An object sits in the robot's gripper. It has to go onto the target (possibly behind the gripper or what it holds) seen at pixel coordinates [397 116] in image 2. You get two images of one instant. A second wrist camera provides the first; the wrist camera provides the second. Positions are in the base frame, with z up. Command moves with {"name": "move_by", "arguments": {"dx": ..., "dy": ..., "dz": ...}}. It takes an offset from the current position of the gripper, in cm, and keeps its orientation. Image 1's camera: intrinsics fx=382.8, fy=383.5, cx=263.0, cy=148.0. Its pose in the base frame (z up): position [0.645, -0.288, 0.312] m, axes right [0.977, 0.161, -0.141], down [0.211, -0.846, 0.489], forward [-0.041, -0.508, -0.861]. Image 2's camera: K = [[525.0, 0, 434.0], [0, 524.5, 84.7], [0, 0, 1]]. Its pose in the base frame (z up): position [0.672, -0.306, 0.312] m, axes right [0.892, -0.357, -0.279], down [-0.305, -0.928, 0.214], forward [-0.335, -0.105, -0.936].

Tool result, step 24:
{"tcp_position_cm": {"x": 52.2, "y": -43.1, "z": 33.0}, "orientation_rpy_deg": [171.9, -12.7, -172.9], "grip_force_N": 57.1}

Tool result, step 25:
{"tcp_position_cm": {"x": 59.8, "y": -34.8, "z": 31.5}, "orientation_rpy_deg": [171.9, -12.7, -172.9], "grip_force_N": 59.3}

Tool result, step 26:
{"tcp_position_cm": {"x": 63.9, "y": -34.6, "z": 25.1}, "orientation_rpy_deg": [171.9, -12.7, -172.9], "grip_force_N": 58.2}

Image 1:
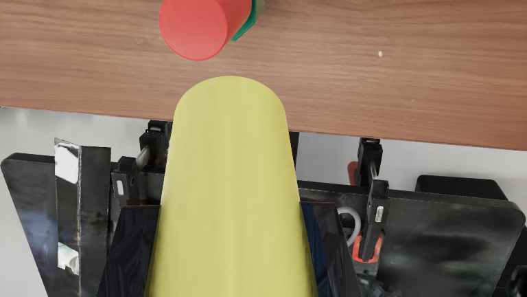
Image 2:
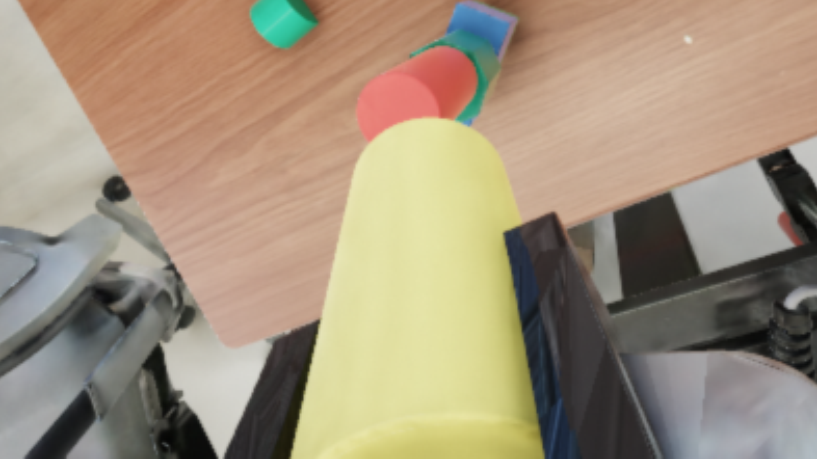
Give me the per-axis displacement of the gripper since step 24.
{"x": 11.7, "y": 8.5, "z": -7.9}

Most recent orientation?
[171.9, -12.7, -172.9]

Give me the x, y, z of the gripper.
{"x": 63.9, "y": -34.6, "z": 25.1}

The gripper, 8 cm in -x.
{"name": "move_by", "arguments": {"dx": -8.0, "dy": 0.0, "dz": 0.0}}
